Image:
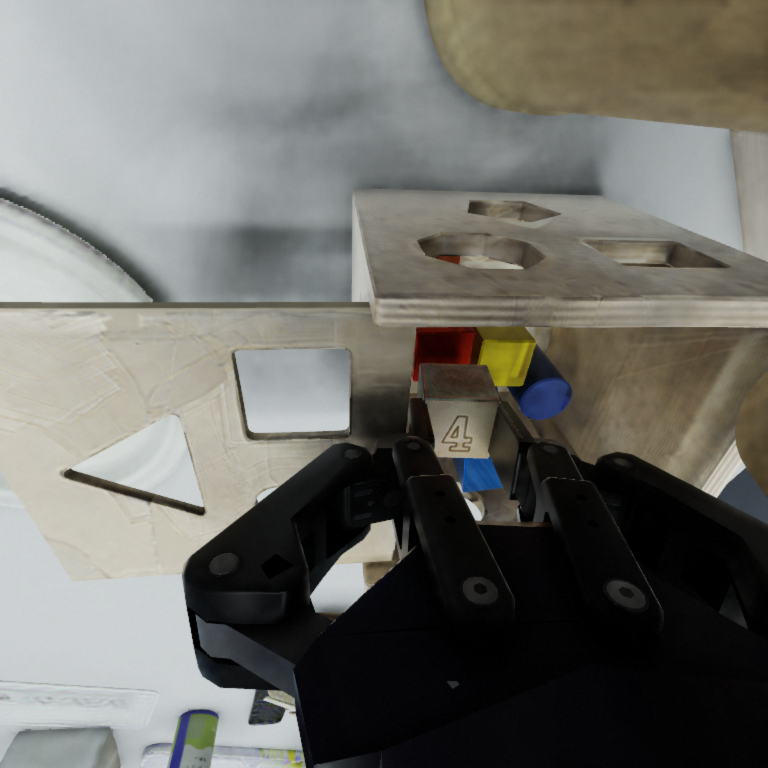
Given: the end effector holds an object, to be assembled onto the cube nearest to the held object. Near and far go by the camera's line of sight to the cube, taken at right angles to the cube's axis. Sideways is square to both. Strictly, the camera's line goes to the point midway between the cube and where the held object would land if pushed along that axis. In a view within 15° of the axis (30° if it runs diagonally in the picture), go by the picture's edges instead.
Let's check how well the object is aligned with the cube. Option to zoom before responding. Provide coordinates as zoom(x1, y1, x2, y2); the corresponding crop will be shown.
zoom(360, 320, 520, 480)
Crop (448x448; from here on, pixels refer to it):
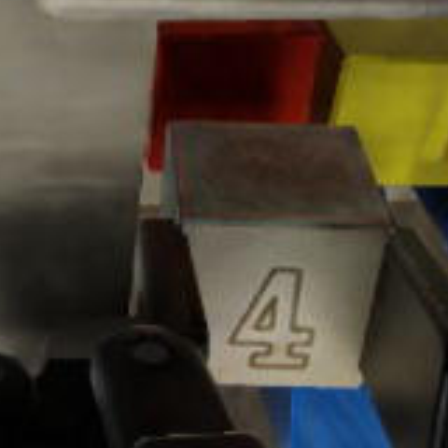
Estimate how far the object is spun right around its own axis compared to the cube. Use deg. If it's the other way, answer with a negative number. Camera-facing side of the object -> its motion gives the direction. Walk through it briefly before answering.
Across its leading end, its midline runs from (160, 197) to (342, 202)
Matched to the cube, that would run from (160, 197) to (342, 202)
So it's rolled about 0°
=> 0
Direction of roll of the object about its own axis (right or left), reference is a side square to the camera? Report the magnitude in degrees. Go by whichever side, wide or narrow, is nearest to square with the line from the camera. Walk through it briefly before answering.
Across its leading end, its midline runs from (160, 197) to (342, 202)
Square to the camera, that would run from (162, 218) to (342, 180)
So it's rolled about 16° right
=> Right, 16 deg
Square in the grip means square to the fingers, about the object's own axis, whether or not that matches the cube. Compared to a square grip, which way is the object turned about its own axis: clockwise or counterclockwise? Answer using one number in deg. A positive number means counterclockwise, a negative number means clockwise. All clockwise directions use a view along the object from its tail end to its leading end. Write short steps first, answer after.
Across its leading end, its midline runs from (160, 197) to (342, 202)
Square in the fingers, that would run from (160, 197) to (342, 202)
So it's rolled about 0°
=> 0
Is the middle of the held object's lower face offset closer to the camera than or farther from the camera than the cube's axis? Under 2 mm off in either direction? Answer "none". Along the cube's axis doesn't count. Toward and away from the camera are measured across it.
none
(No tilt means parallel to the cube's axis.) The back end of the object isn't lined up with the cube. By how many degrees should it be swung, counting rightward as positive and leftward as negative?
+5°
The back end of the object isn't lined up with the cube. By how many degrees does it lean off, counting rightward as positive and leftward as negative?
-5°
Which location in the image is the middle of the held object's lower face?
(251, 200)
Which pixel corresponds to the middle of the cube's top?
(233, 105)
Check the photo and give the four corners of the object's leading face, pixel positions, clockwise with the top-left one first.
(166, 117), (356, 123), (329, 275), (154, 270)
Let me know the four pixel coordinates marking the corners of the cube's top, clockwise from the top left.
(158, 35), (324, 31), (301, 169), (147, 175)
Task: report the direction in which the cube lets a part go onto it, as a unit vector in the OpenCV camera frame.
[-0.10, -0.57, 0.82]
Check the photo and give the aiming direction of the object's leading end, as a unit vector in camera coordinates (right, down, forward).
[0.01, -0.54, 0.84]
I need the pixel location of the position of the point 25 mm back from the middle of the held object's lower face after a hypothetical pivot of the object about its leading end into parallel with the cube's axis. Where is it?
(291, 302)
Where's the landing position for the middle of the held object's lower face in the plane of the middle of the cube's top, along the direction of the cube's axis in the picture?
(217, 113)
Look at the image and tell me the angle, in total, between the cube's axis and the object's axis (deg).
7 deg
